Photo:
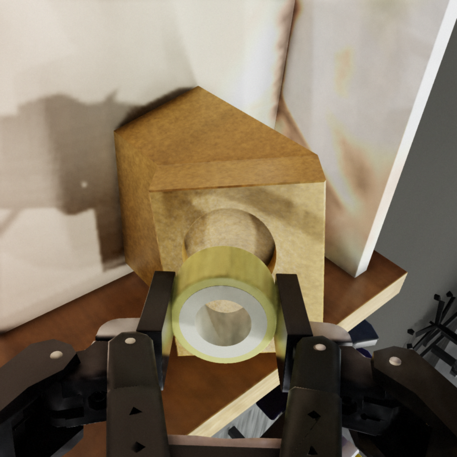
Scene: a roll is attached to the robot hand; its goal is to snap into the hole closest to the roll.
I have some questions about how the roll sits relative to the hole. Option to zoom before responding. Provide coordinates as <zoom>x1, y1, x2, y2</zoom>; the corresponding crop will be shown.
<zoom>120, 130, 380, 390</zoom>
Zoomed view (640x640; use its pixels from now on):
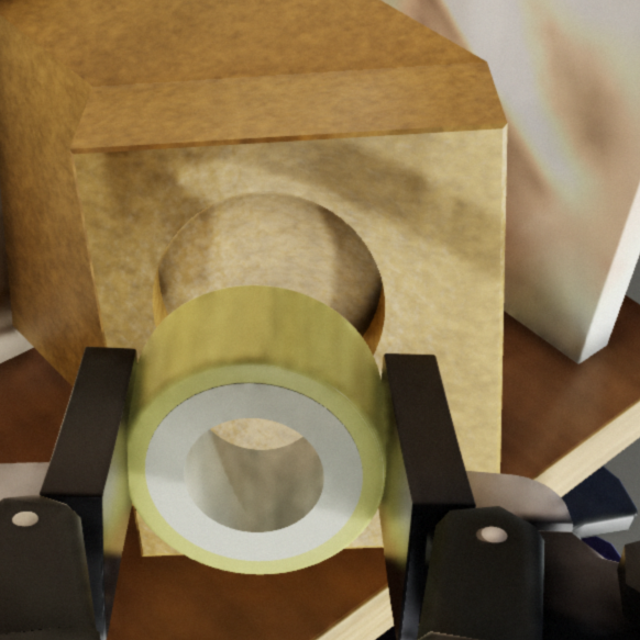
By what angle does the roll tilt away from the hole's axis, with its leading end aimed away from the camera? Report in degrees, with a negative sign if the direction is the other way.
-5
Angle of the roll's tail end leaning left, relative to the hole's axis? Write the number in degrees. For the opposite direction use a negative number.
-1
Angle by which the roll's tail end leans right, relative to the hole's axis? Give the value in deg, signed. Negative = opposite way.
1
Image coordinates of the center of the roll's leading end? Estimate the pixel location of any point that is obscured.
x=258, y=395
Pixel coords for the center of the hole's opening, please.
x=268, y=309
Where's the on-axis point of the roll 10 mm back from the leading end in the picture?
x=256, y=444
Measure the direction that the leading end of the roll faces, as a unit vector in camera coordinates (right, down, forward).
[0.02, -0.58, 0.82]
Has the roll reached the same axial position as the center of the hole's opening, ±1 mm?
No
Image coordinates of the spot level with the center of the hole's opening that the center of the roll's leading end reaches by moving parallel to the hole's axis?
x=264, y=295
